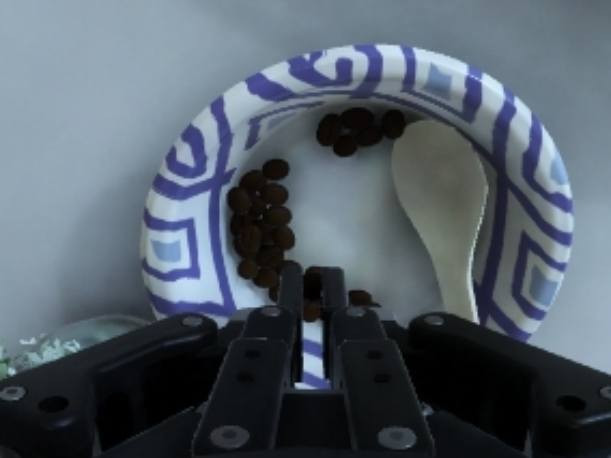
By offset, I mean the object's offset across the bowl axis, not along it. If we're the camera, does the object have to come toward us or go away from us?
away from us

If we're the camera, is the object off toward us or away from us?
toward us

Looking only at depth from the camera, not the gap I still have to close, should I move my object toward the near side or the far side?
Toward the far side.

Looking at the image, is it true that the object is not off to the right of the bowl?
Yes

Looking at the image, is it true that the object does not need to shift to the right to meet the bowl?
No
